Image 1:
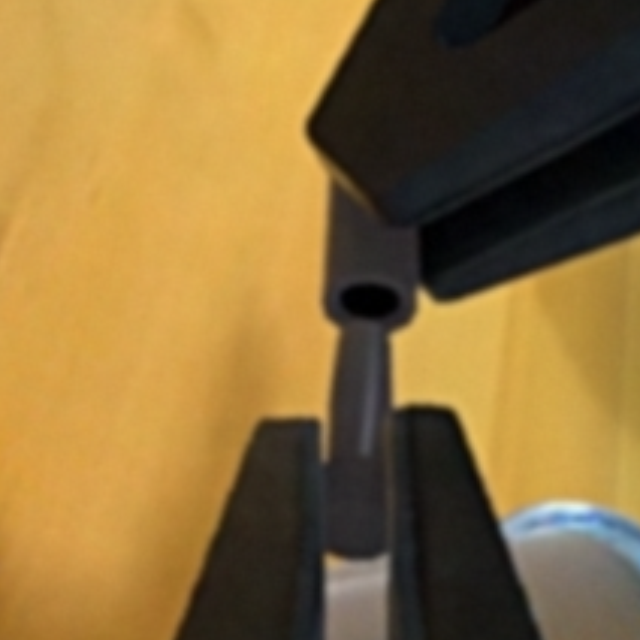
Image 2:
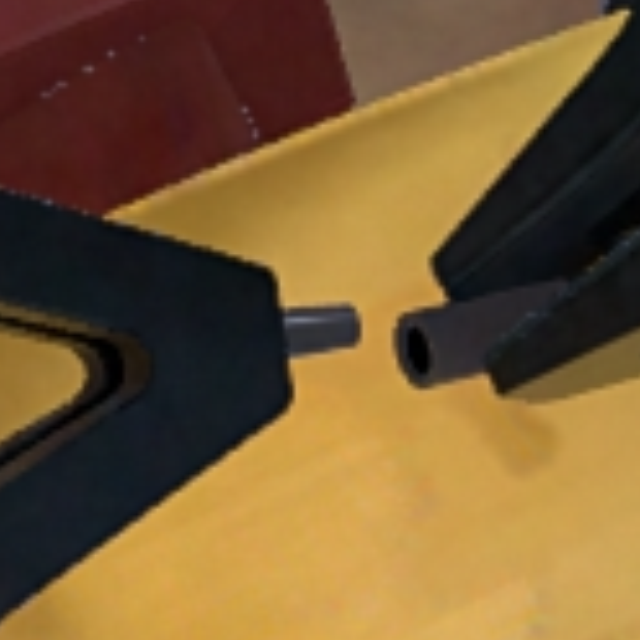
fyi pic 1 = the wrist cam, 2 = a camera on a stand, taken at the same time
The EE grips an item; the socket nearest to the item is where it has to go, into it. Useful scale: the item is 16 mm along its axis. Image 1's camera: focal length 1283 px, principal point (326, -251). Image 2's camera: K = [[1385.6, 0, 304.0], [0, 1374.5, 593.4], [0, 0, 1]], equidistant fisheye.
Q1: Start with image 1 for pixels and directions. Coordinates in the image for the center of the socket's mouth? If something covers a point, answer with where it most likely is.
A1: (370, 305)

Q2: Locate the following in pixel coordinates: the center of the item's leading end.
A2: (364, 341)

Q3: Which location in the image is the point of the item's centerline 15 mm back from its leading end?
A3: (355, 518)

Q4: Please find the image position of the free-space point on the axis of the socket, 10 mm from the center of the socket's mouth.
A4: (365, 413)

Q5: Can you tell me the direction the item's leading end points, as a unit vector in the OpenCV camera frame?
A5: [0.07, -0.41, 0.91]

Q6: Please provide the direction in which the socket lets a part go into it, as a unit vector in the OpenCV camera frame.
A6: [0.07, -0.49, 0.87]

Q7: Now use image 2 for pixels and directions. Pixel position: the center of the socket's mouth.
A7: (415, 351)

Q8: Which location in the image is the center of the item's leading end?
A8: (351, 325)

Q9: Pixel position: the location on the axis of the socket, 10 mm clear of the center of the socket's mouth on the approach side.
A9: (330, 372)

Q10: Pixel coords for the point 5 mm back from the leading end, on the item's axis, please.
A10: (306, 331)

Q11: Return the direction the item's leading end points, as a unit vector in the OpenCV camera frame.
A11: [0.90, -0.20, 0.38]

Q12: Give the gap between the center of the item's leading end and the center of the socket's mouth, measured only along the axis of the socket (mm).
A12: 6.5 mm

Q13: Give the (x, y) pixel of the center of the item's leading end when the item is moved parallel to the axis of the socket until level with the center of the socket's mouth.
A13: (406, 313)

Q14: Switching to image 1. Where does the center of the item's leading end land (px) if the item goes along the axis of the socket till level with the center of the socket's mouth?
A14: (367, 273)

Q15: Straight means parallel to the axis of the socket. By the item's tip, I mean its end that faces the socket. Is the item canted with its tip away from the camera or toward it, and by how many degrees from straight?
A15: Tip away from the camera, 5°

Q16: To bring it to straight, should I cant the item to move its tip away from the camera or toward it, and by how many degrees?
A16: Tip toward the camera, 5°

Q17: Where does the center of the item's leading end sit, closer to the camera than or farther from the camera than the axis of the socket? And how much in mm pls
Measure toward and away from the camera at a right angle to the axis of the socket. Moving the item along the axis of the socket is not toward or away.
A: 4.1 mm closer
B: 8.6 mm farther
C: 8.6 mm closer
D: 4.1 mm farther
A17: A
